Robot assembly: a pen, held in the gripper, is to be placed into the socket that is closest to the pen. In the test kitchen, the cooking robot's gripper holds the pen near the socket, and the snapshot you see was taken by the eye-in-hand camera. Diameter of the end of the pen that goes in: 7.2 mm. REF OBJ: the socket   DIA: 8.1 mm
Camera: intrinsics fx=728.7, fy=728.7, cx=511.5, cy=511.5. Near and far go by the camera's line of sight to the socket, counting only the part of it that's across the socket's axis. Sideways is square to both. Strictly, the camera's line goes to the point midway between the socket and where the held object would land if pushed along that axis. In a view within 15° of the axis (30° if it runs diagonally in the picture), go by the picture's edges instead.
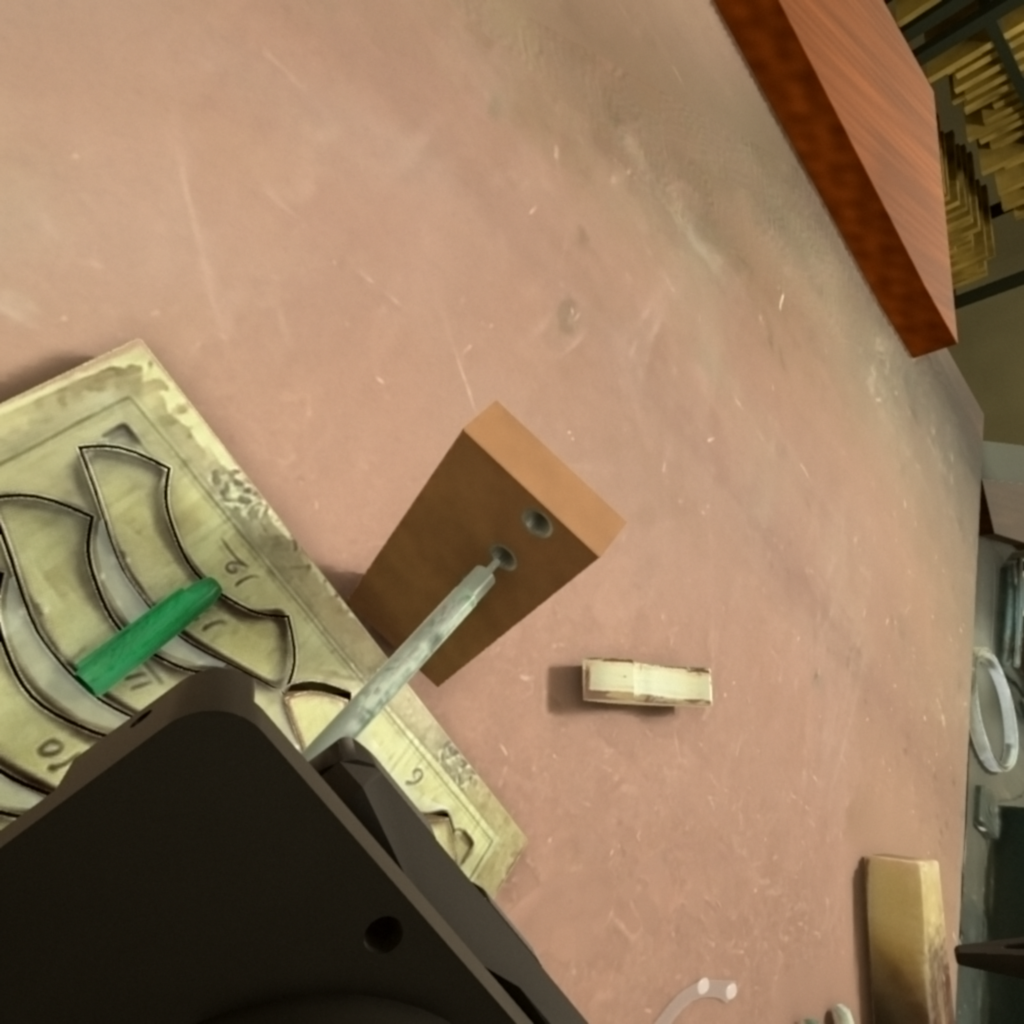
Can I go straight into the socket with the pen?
Yes. It's lined up and straight, so guide it straight in.
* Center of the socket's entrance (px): (502, 557)
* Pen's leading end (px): (498, 560)
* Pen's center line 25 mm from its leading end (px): (447, 615)
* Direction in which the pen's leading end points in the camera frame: [0.55, -0.57, 0.61]
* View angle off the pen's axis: 56 degrees
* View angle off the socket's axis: 54 degrees
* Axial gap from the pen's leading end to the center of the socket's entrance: 2 mm
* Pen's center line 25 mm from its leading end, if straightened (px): (449, 614)
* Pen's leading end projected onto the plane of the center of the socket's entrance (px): (501, 557)
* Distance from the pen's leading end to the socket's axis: 1 mm
